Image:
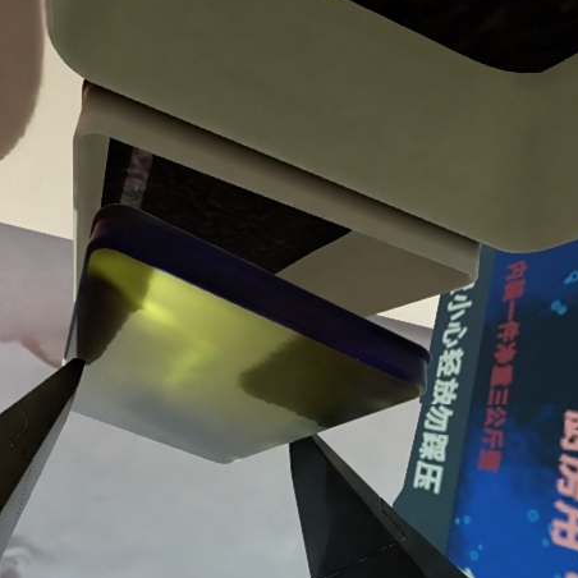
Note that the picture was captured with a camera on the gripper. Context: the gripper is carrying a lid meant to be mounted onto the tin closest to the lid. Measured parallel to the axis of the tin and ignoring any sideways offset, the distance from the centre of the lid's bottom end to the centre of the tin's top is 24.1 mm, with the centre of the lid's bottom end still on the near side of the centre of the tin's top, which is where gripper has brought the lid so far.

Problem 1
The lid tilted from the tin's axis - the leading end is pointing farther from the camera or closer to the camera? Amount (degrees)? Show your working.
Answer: If it were straight, the lid would be seen about 82° from end-on
It's seen about 63° from end-on
Its tail end leans 82 - 63 = 19° closer to the camera, so its leading end points farther from the camera
So: Farther, 19°
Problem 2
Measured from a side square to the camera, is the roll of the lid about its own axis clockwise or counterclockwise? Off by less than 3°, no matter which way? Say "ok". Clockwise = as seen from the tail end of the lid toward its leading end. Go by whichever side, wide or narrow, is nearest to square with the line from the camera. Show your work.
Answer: Across its leading end, its midline runs from (71, 325) to (300, 417)
Square to the camera, that would run from (72, 341) to (316, 407)
So it's rolled about 15° clockwise
So: Clockwise
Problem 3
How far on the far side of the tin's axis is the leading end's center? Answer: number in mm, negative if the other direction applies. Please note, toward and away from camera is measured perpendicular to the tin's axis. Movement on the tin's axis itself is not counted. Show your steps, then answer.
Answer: Leading end at (193, 374), tin at (206, 296)
Gap along the axis ≈ 24.1 mm
Pushed straight on, it lands at (205, 313)
Its miss has a component of 16.6 px farther from the camera
Scale that way ≈ 0.89 px/mm
Offset = 16.6 / 0.89 = 18.7 mm
So: 18.7
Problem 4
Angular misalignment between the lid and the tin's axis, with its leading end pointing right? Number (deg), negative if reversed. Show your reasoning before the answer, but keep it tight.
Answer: Leading end at (193, 374)
10 mm back along its center line: (186, 398)
If it were straight, that would be at (187, 400)
The difference has a component of 1.4 px left
At about 2.74 px/mm, that's 1.4 / 2.74 = 0.5 mm
Its tail end leans asin(0.5 / 10) = 3° that way, so its leading end points right
So: 3
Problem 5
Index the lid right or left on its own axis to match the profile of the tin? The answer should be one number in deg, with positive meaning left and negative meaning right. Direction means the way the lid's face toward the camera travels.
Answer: 1
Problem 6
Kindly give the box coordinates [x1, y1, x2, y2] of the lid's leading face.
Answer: [58, 187, 447, 447]
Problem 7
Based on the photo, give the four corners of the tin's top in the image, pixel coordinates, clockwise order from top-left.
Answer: (69, 114), (494, 278), (249, 353), (72, 304)
